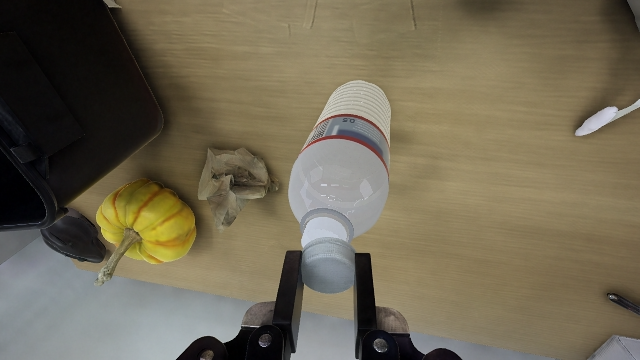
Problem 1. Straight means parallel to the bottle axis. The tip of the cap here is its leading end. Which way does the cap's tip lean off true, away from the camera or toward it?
Away

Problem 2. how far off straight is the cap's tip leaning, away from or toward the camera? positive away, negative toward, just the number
+2°

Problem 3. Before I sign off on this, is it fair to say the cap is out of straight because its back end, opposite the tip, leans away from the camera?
No

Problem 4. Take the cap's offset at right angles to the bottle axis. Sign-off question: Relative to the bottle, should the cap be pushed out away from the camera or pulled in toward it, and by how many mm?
In toward the camera, 1.9 mm

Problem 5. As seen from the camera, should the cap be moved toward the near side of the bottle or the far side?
near

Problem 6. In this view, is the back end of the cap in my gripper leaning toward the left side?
No

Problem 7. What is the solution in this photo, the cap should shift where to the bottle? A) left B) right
A

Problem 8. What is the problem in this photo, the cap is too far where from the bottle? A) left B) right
B

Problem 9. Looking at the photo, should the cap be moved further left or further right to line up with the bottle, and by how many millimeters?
Further left, 4.7 mm
